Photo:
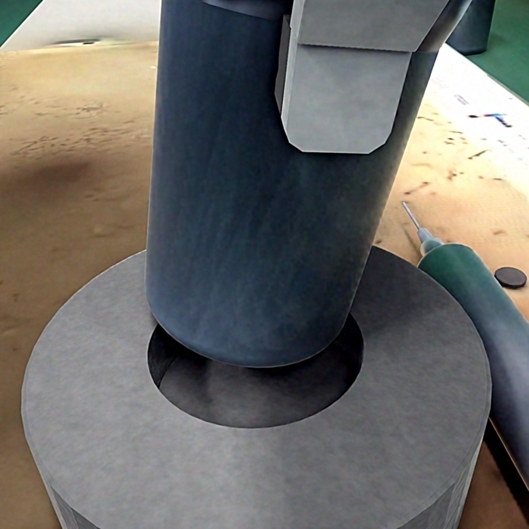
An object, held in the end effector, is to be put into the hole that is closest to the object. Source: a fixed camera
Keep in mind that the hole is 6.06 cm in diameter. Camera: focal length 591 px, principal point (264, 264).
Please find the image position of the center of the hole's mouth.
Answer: (255, 342)

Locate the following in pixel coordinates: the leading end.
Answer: (246, 296)

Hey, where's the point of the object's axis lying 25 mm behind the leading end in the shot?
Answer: (260, 227)

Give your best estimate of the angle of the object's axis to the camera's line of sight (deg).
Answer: 50

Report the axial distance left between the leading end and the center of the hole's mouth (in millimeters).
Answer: 5.6

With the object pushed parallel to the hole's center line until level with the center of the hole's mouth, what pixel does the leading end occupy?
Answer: (247, 311)

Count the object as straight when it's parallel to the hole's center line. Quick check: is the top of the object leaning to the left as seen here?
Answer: No.

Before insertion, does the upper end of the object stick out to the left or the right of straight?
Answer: right

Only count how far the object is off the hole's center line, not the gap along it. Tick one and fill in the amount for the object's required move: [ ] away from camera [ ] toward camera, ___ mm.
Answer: Toward camera, 13.7 mm

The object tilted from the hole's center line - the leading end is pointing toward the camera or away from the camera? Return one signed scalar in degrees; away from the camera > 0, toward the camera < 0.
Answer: 3

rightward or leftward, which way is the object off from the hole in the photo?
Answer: leftward

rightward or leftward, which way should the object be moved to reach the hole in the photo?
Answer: rightward

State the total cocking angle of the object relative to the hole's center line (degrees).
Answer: 12
